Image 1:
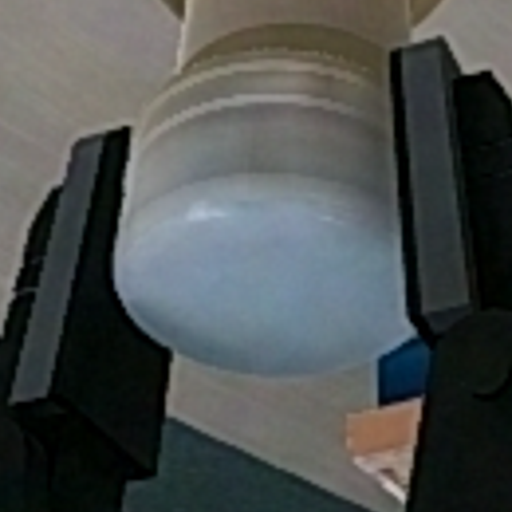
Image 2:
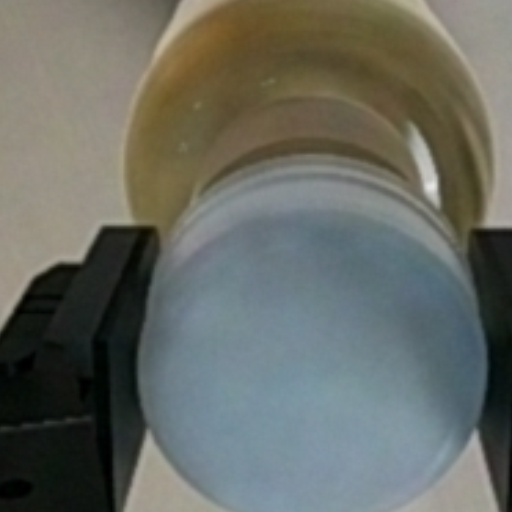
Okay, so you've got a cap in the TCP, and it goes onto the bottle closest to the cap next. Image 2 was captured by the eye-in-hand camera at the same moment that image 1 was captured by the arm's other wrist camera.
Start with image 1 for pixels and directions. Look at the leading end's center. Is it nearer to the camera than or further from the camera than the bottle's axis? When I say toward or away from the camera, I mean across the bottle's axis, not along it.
Nearer
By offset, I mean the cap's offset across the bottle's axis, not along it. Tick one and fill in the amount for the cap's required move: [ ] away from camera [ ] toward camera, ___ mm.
Away from camera, 1.9 mm
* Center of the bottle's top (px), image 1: [294, 106]
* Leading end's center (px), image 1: [283, 152]
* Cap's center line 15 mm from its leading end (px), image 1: [277, 254]
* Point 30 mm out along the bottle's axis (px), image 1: [287, 310]
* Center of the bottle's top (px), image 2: [310, 264]
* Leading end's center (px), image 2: [312, 307]
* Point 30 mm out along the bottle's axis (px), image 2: [310, 362]
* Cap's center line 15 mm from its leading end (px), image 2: [313, 362]
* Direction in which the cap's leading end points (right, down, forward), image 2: [-0.04, -0.29, 0.96]
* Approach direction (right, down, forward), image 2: [-0.04, -0.26, 0.96]
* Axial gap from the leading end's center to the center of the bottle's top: 9.2 mm
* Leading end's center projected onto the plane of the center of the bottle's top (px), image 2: [312, 280]
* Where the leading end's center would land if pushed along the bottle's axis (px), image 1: [285, 97]
